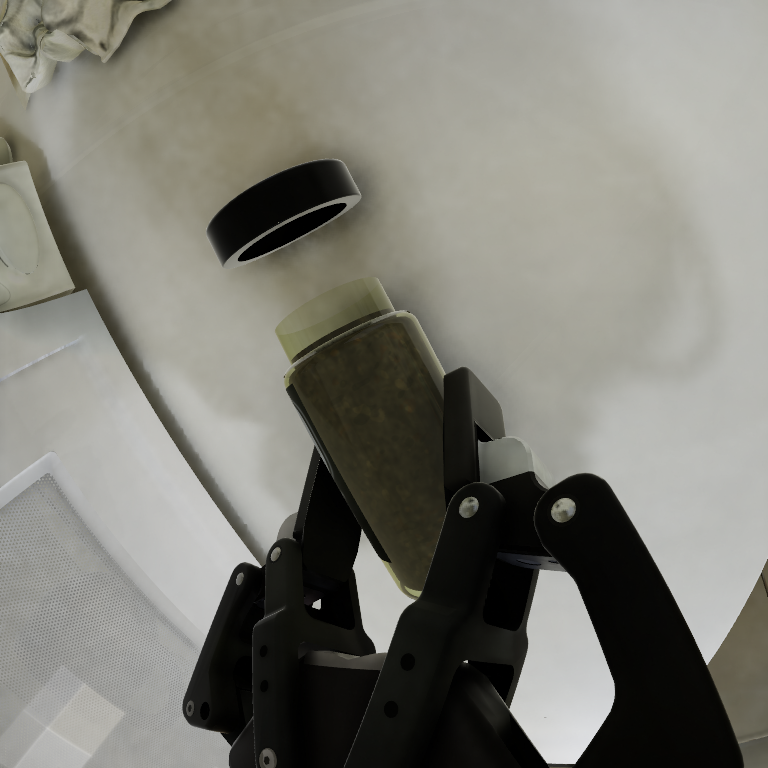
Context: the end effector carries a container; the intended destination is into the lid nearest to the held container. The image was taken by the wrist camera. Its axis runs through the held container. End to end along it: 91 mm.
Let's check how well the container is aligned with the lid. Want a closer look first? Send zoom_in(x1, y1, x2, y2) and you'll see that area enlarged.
zoom_in(130, 140, 590, 600)
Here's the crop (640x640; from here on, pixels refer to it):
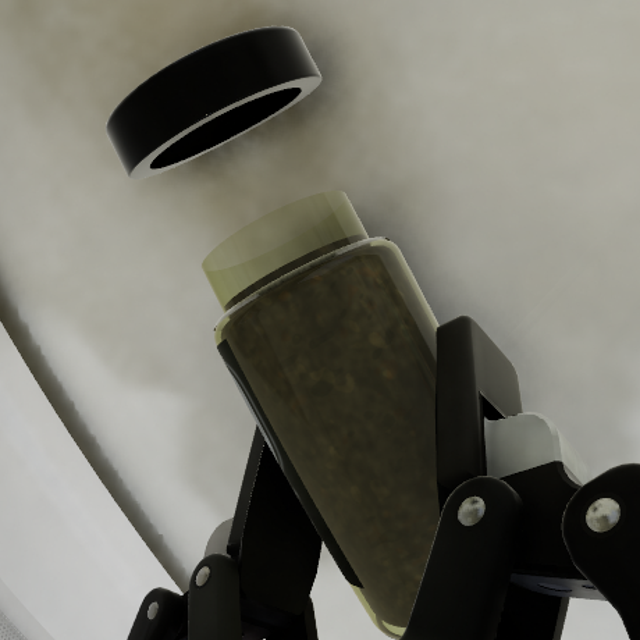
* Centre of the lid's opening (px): [225, 128]
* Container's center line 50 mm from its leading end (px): [382, 439]
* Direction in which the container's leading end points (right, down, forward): [-0.46, -0.89, -0.03]
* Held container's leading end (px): [274, 232]

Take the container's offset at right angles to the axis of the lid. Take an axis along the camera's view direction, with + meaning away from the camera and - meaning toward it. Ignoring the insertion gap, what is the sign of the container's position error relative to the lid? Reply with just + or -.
+

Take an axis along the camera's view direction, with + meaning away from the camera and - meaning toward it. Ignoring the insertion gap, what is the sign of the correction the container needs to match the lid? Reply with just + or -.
-

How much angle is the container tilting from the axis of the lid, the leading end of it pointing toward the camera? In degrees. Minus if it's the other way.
-15.5

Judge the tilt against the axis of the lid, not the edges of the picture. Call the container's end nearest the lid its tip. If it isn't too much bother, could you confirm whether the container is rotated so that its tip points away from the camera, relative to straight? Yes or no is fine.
Yes
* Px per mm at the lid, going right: 4.9

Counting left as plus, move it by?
-0.9 mm

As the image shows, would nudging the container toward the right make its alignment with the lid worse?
No
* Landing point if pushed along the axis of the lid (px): [222, 132]
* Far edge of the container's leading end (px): [281, 245]
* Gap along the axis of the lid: 24.4 mm
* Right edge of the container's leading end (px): [346, 196]
